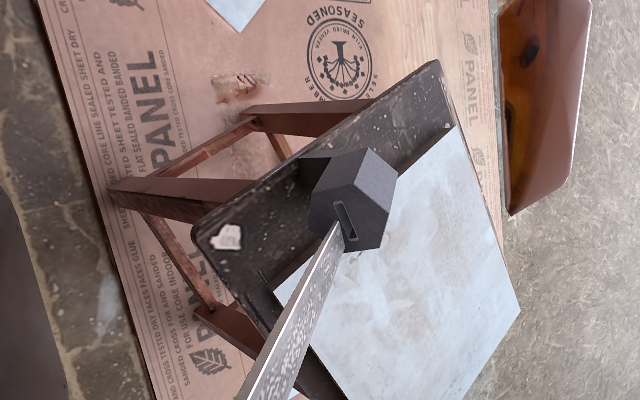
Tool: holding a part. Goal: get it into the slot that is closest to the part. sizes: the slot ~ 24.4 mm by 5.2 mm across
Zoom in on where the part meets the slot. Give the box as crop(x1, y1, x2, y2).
crop(240, 160, 440, 360)
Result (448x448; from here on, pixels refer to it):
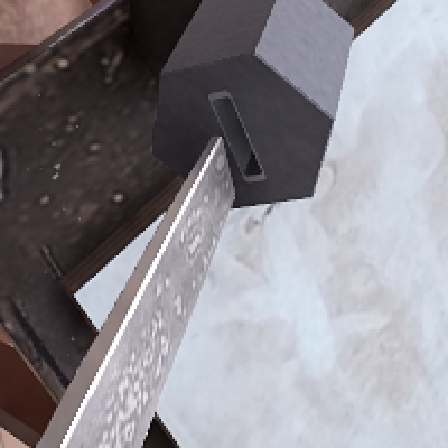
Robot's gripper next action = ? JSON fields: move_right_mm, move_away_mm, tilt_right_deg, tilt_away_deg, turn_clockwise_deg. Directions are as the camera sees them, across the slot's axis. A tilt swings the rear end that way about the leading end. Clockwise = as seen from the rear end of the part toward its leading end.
{"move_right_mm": 0.7, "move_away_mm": -6.3, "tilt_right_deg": 3, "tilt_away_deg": -4, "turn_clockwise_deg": -11}
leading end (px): (223, 166)
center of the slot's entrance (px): (237, 137)
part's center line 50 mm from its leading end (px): (153, 318)
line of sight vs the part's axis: 44°
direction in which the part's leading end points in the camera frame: [0.33, -0.56, 0.76]
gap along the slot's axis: 5.2 mm
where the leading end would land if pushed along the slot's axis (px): (228, 154)
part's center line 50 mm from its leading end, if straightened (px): (167, 313)
